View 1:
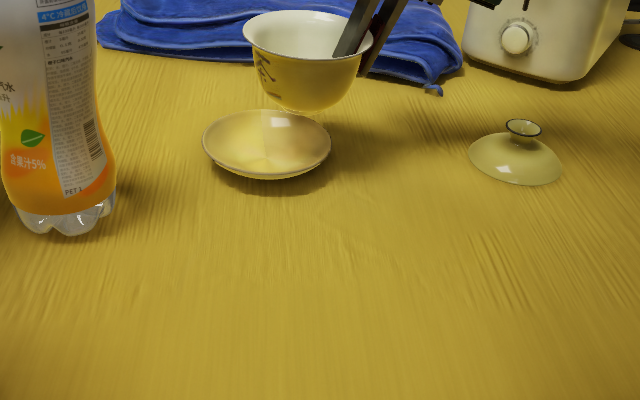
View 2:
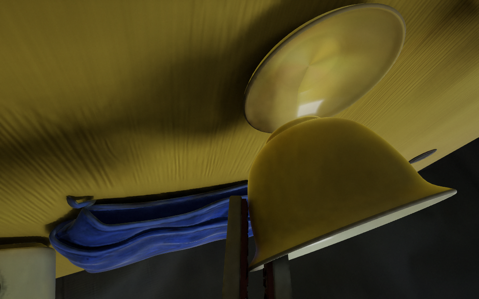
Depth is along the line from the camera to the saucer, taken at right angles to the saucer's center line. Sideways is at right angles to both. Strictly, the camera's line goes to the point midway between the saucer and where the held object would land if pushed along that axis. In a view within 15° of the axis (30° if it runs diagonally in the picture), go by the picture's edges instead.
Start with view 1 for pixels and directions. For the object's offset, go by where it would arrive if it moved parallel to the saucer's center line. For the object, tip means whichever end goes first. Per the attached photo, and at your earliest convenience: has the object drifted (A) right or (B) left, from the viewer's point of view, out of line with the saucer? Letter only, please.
A
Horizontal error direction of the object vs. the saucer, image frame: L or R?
R
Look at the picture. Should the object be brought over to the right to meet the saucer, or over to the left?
left
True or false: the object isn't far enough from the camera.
False
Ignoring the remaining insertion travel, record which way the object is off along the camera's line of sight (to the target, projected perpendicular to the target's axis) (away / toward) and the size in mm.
Away, 11.1 mm
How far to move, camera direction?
11.1 mm toward the camera.
